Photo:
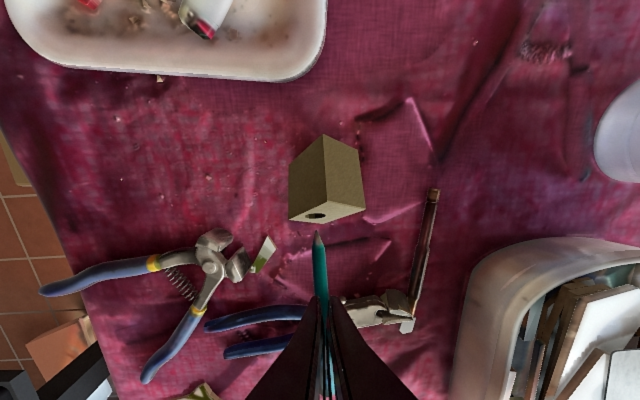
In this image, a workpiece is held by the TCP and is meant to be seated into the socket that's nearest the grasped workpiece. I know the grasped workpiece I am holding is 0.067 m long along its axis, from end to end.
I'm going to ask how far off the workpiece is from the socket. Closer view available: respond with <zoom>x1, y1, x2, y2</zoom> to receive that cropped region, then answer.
<zoom>240, 170, 360, 290</zoom>
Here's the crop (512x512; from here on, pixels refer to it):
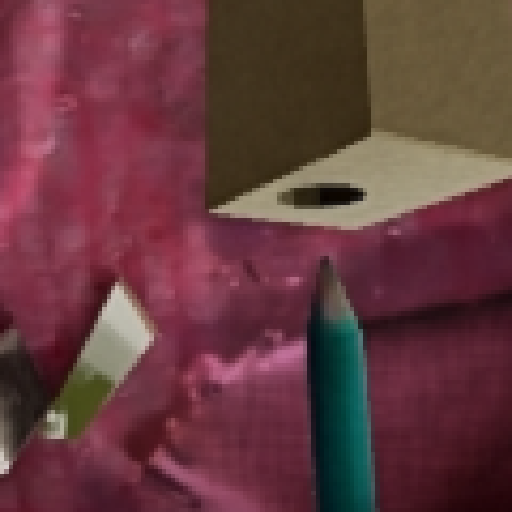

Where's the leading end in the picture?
(325, 256)

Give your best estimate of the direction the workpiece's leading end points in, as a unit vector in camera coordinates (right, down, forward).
[-0.07, -0.95, 0.29]

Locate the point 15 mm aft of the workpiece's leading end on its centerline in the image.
(334, 385)

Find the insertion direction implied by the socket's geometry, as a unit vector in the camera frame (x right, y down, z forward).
[-0.05, -0.94, 0.34]

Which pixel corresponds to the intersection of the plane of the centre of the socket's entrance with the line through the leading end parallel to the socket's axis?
(322, 181)

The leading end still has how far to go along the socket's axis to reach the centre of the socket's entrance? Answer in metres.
0.0096 m

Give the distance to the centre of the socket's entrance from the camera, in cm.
10.9 cm

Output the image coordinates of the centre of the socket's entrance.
(321, 196)

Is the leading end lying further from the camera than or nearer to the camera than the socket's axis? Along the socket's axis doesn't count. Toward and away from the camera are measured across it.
nearer

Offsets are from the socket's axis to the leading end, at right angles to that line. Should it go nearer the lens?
No

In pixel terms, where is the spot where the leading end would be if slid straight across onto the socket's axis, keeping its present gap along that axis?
(324, 267)
